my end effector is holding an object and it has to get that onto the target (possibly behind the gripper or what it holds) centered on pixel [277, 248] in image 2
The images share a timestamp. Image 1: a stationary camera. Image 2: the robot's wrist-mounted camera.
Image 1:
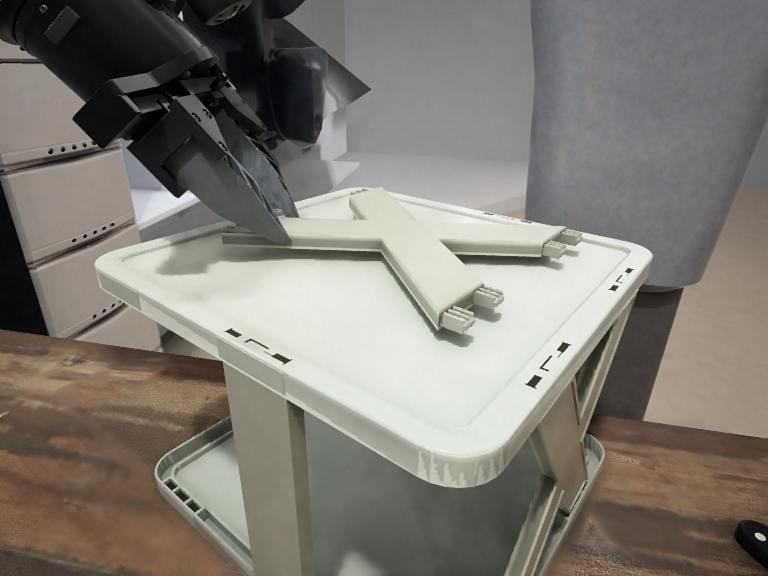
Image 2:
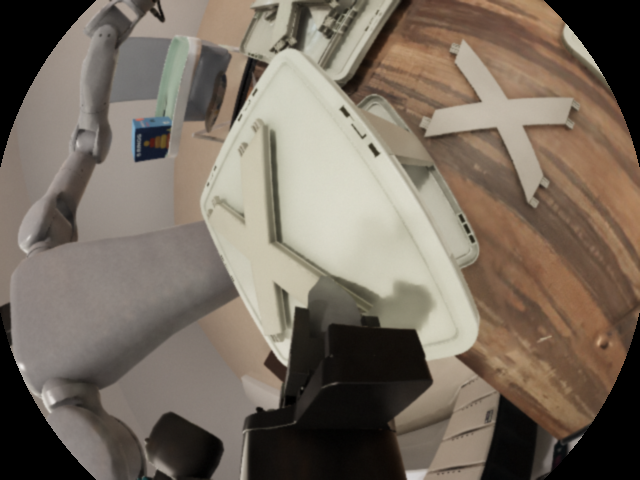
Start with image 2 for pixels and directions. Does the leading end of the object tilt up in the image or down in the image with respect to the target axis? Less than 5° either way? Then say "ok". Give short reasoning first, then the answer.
Leading end at [266, 250]
10 mm back along its center line: [257, 253]
If it were straight, that would be at [257, 253]
The difference has a component of 0.1 px up in the image
At about 1.16 px/mm, that's 0.1 / 1.16 = 0.1 mm
Its tail end leans asin(0.1 / 10) = 1° that way, so its leading end points down in the image
=> ok
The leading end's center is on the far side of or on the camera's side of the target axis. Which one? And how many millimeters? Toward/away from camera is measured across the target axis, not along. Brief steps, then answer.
Image 2: leading end at [266, 250], target at [277, 248]
Image 1: leading end at [400, 242], target at [386, 252]
Let g be the gap along the axis, d the offset away from image 2's camera, and s the offset downward in image 2
s ≈ -1.8 mm
In image 2 it looks 9.7 mm out along the axis: 0.8 g + 0.6 d = 9.7
In image 1 it looks 8.6 mm across the axis (right is positive): 0.76 d - 0.65 s = 8.6
Solving: g = 4.8 mm, d = 9.8 mm
=> 9.8 mm to the far side
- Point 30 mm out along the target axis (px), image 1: [387, 204]
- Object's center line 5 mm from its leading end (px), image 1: [400, 235]
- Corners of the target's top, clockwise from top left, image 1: [80, 258], [358, 184], [660, 247], [479, 476]
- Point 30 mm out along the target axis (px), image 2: [249, 259]
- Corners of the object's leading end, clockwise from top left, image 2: [264, 117], [380, 319], [274, 340], [210, 213]
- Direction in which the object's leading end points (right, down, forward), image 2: [0.62, -0.26, 0.74]
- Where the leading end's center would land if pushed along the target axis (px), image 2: [270, 248]
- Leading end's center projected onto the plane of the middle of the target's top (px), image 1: [400, 250]
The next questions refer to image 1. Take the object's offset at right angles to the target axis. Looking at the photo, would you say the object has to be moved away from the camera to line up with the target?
No
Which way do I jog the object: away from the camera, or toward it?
toward
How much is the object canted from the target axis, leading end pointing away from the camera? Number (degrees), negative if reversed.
0
